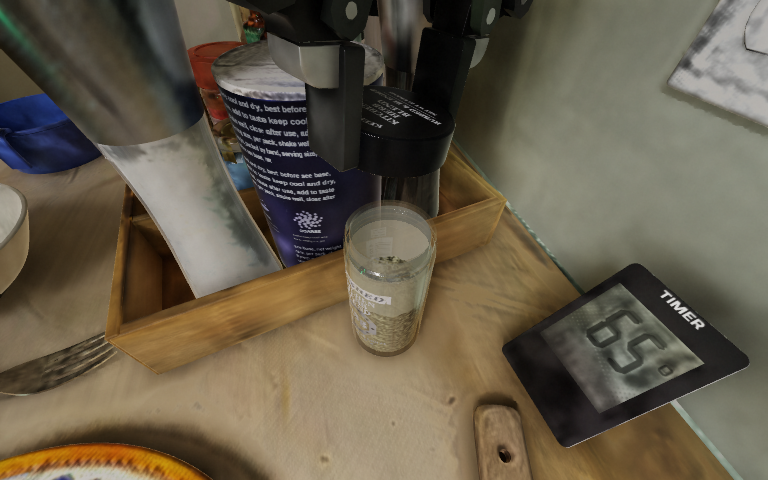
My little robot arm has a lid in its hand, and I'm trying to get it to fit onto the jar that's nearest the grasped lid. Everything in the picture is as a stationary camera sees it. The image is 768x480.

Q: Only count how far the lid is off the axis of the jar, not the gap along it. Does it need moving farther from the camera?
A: No.
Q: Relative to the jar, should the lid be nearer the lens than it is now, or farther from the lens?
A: Nearer
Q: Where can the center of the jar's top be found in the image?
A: (390, 229)
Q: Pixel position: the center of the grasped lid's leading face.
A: (387, 143)
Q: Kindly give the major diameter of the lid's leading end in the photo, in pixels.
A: 121 px
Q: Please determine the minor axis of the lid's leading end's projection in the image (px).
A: 58 px
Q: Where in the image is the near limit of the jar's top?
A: (389, 265)
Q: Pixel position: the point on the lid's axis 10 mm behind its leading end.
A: (391, 119)
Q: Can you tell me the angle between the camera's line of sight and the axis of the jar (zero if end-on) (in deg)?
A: 44.8°
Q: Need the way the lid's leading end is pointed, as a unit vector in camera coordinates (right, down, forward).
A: [-0.15, 0.70, 0.70]
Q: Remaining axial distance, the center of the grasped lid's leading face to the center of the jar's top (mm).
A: 39 mm
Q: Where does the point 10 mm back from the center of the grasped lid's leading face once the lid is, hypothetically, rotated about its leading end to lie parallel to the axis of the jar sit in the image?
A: (387, 120)
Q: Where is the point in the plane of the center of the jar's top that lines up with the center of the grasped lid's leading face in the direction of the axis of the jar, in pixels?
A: (384, 214)
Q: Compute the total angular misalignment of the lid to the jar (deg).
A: 8.0°
